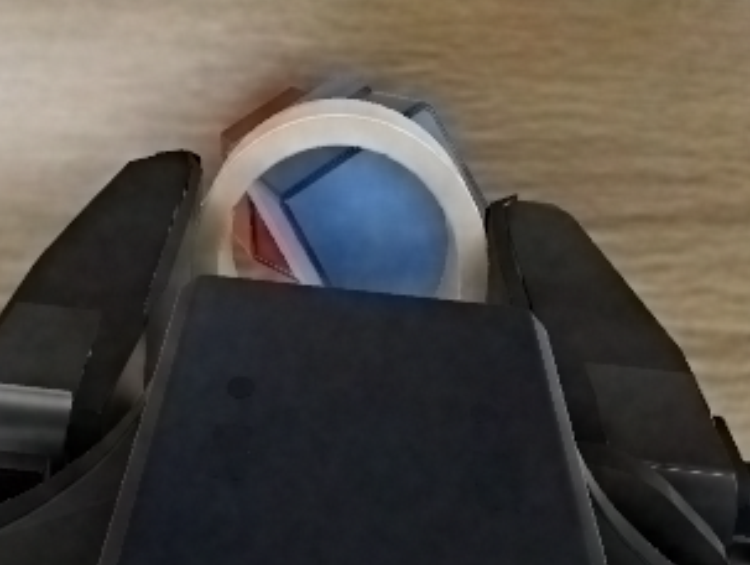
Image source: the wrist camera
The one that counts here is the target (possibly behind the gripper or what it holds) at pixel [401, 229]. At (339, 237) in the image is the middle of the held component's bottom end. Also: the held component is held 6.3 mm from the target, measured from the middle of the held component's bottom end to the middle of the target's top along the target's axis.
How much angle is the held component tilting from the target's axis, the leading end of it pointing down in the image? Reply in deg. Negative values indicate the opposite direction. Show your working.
Leading end at (339, 237)
10 mm back along its center line: (339, 257)
If it were straight, that would be at (356, 251)
The difference has a component of 6.1 px down in the image
At about 7.63 px/mm, that's 6.1 / 7.63 = 0.8 mm
Its rear end leans asin(0.8 / 10) = 5° that way, so its leading end points up in the image
So: -5
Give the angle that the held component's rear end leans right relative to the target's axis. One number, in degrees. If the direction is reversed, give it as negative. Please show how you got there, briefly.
Leading end at (339, 237)
10 mm back along its center line: (339, 257)
If it were straight, that would be at (356, 251)
The difference has a component of 16.9 px left
At about 6.94 px/mm, that's 16.9 / 6.94 = 2.4 mm
Its rear end leans asin(2.4 / 10) = 14° that way, so its leading end points right
So: -14
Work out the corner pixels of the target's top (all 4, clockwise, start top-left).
(274, 198), (429, 95), (522, 259), (371, 373)
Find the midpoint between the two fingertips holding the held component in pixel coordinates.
(338, 254)
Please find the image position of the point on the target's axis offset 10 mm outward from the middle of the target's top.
(421, 242)
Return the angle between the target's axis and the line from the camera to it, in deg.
20
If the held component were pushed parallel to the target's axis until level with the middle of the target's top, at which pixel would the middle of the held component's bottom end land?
(329, 229)
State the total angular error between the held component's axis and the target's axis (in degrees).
15
